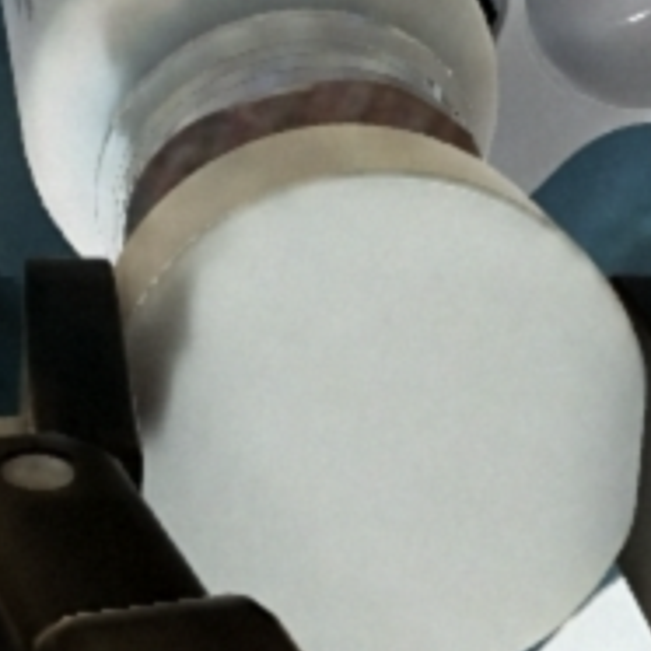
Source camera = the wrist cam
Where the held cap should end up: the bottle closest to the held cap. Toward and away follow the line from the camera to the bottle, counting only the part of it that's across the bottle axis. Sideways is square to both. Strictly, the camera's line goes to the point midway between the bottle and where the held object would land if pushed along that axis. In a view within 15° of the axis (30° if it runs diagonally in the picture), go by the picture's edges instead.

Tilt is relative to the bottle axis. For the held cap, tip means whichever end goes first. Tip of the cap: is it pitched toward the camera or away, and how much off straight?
Away, 19°
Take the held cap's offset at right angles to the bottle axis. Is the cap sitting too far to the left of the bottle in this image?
Yes
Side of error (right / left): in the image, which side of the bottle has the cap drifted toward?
Left
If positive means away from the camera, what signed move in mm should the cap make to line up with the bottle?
-1 mm
